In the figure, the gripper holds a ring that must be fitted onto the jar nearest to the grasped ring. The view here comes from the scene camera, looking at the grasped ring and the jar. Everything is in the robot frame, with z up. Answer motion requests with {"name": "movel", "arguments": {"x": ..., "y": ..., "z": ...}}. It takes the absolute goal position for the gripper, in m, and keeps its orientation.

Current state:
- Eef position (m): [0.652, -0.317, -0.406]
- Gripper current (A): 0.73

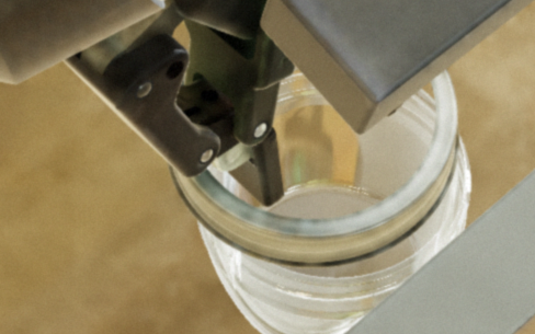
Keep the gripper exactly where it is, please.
{"name": "movel", "arguments": {"x": 0.652, "y": -0.317, "z": -0.406}}
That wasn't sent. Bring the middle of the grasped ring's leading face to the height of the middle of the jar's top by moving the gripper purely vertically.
{"name": "movel", "arguments": {"x": 0.652, "y": -0.317, "z": -0.426}}
